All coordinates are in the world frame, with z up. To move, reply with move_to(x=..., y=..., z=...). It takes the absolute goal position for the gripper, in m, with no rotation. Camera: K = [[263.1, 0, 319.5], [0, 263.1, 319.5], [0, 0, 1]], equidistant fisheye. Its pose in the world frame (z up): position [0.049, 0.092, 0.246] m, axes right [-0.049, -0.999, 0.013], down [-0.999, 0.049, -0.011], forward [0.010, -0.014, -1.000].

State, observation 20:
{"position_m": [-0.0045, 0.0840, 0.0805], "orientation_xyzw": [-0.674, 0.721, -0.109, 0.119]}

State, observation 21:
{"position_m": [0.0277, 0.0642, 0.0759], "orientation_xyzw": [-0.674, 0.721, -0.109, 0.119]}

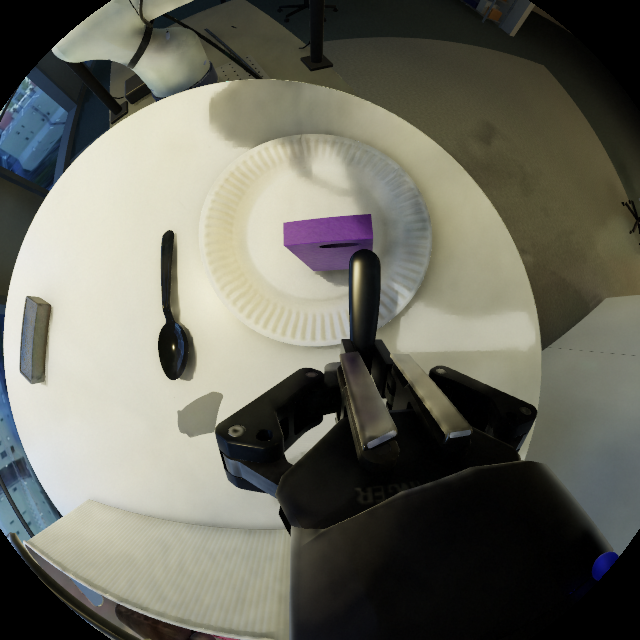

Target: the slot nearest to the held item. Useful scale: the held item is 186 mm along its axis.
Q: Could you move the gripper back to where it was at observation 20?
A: move_to(x=-0.0045, y=0.0840, z=0.0805)
